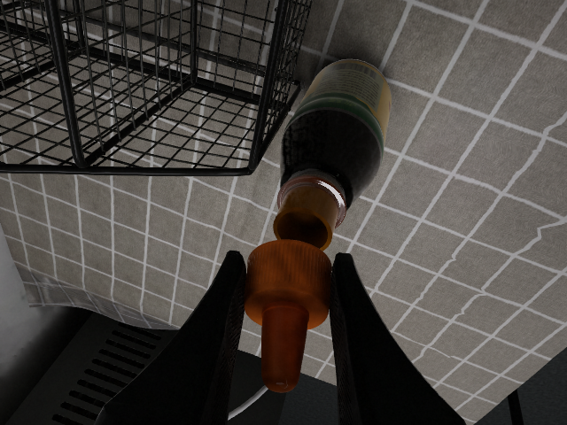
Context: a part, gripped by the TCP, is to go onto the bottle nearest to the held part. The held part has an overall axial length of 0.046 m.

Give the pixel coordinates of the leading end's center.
(289, 265)

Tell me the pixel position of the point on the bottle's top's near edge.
(310, 209)

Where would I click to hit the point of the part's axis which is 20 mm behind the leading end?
(285, 313)

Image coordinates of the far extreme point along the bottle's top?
(294, 252)

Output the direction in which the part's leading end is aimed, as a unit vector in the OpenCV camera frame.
[0.08, -0.72, 0.69]

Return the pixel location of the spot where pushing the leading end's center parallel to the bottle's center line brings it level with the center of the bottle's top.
(301, 232)

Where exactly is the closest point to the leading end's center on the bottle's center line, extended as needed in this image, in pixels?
(290, 265)

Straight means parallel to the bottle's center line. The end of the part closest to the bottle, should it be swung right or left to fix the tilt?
It should be swung right.

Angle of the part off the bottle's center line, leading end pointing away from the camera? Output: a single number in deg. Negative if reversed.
-6.5

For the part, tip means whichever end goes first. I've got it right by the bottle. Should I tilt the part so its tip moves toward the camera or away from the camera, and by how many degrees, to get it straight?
Tip away from the camera, 6.5°
